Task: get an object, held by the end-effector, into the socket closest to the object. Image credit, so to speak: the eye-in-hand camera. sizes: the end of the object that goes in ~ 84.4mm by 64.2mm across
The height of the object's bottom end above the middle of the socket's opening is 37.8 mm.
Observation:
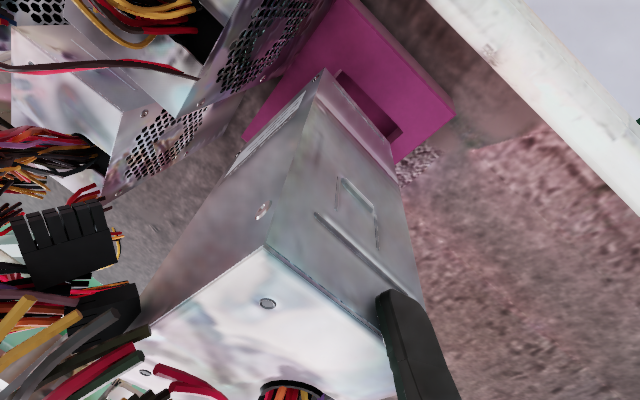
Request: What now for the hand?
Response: Tilt the object's rear end 12° left and 4° up in the image, pivoting on its leading end. Turn it 7° counterclockwise, as seen from its rear end. Move the object 6.8 mm right and 8.0 mm down in the image. Then guide it straight in.
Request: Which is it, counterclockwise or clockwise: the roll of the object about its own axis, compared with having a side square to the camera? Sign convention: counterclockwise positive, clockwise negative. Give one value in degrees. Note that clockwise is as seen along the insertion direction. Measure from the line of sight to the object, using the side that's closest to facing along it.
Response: -33
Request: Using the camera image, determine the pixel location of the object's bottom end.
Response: [311, 146]
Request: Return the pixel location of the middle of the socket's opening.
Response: [334, 139]
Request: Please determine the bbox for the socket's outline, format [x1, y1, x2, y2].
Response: [275, 67, 404, 196]
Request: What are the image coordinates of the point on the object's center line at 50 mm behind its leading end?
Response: [301, 186]
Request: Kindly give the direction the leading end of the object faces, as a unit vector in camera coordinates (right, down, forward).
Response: [0.09, -0.58, 0.81]
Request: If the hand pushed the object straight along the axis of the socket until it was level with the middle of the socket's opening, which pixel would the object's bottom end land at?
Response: [326, 129]
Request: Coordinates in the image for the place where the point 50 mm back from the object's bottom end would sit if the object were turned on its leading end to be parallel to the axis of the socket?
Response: [283, 179]
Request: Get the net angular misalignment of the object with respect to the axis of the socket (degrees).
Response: 12°
